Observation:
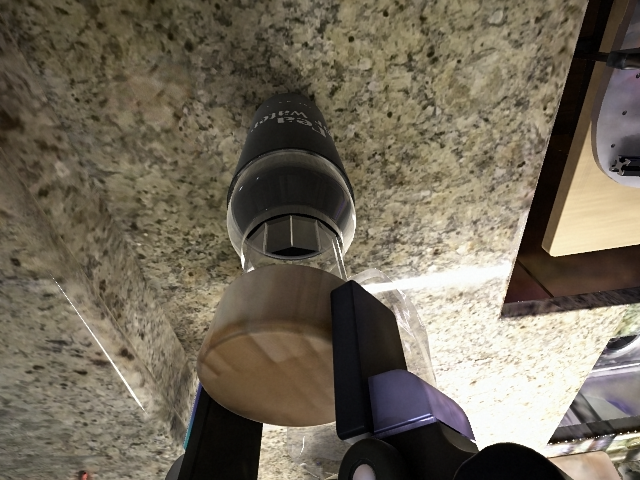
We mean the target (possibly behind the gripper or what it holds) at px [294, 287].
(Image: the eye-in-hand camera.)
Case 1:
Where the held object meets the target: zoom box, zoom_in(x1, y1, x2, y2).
zoom_in(160, 170, 440, 450)
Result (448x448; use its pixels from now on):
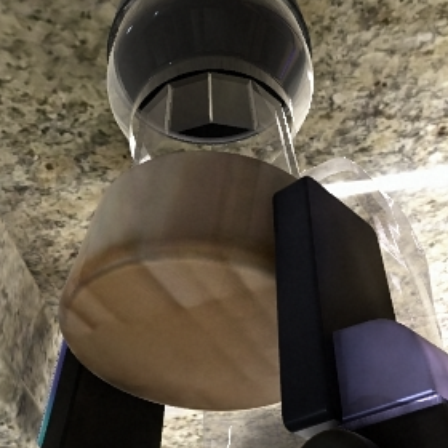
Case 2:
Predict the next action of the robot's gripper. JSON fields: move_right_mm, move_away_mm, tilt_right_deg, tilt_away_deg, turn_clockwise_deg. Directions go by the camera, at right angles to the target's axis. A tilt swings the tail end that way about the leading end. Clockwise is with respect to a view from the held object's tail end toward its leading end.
{"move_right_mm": 0.3, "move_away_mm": 6.2, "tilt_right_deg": 8, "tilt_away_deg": -2, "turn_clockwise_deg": 0}
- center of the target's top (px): [215, 187]
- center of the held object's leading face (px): [215, 240]
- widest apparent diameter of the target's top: 173 px
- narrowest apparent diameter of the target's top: 128 px
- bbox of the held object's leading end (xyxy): [96, 148, 335, 311]
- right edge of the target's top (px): [300, 184]
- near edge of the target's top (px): [213, 116]
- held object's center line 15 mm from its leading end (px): [205, 304]
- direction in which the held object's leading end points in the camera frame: [0.06, -0.58, 0.81]
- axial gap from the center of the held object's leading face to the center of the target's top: 23.1 mm
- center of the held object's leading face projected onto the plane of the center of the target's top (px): [213, 168]
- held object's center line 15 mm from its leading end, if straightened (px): [217, 302]
